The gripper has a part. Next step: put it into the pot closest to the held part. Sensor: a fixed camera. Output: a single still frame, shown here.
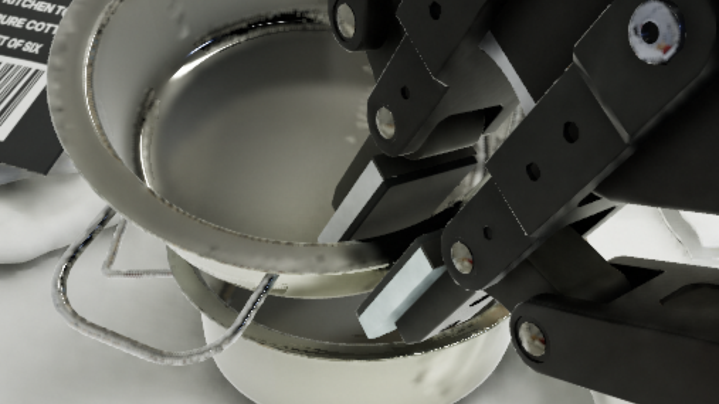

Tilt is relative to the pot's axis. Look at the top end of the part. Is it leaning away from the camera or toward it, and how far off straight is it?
Toward the camera, 23.1 degrees

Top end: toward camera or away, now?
toward

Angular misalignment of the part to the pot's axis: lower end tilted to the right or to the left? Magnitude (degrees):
left, 0.7°
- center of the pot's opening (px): [369, 222]
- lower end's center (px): [323, 145]
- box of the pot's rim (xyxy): [190, 138, 530, 342]
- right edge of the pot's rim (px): [528, 222]
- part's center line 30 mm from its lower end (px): [321, 65]
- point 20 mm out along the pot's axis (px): [371, 162]
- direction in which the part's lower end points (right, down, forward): [-0.25, 0.50, 0.83]
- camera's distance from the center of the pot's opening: 20.2 cm
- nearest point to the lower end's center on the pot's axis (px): [372, 144]
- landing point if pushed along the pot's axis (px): [324, 224]
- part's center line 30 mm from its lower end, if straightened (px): [321, 33]
